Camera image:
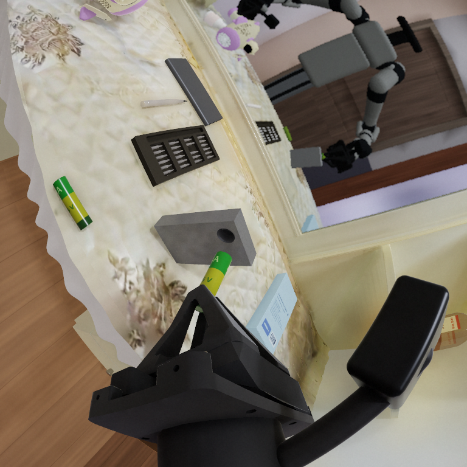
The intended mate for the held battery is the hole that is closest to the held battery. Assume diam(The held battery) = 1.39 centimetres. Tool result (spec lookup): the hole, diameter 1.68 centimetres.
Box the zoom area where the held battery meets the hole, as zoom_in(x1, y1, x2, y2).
zoom_in(190, 220, 290, 320)
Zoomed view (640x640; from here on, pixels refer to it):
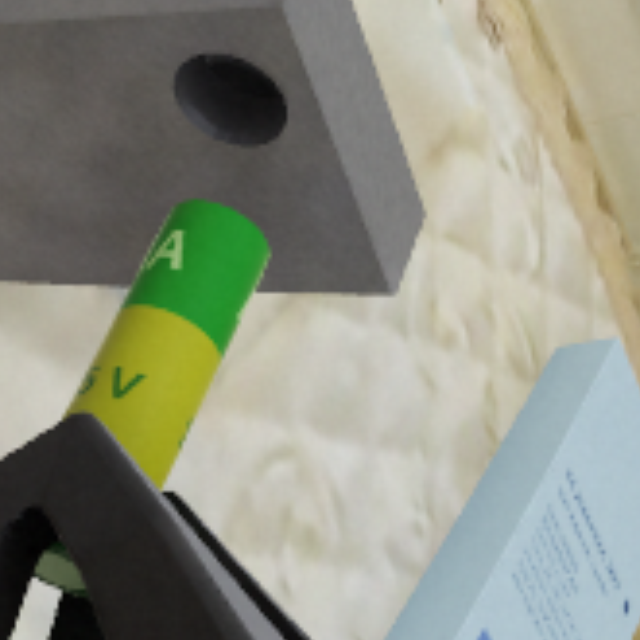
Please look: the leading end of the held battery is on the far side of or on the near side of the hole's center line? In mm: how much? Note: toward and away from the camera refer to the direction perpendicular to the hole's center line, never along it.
near side, 2.5 mm
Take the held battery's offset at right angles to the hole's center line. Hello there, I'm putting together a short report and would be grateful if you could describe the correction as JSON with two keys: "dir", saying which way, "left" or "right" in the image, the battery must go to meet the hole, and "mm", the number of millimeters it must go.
{"dir": "left", "mm": 6.8}
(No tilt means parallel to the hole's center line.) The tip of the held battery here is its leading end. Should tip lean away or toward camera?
away
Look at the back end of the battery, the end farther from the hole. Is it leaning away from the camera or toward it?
Away
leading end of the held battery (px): (222, 229)
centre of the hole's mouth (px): (229, 101)
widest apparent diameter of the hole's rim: 122 px
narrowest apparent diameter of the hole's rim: 83 px
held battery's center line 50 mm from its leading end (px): (57, 564)
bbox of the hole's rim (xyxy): [172, 53, 287, 146]
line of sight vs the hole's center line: 47 deg
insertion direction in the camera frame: [0.32, -0.64, 0.70]
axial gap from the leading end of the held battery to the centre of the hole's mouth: 22.6 mm
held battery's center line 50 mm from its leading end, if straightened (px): (63, 552)
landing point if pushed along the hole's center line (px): (279, 112)
